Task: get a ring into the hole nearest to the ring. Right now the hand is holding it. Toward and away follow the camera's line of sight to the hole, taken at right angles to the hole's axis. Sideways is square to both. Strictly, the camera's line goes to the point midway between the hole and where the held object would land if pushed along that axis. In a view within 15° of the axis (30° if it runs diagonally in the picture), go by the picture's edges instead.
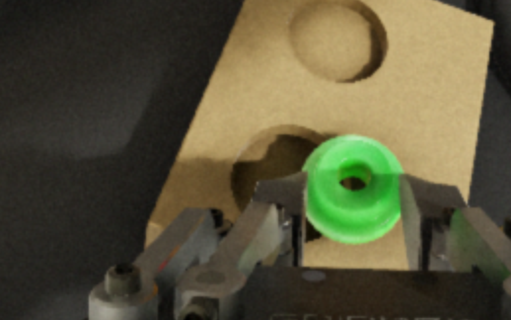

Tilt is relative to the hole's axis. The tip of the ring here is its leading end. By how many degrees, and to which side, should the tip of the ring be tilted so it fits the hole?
12° to the left
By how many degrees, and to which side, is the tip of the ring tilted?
12° to the right
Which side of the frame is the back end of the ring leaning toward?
Left
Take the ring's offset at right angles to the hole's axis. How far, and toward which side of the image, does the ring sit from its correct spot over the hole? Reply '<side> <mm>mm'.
right 17.8mm
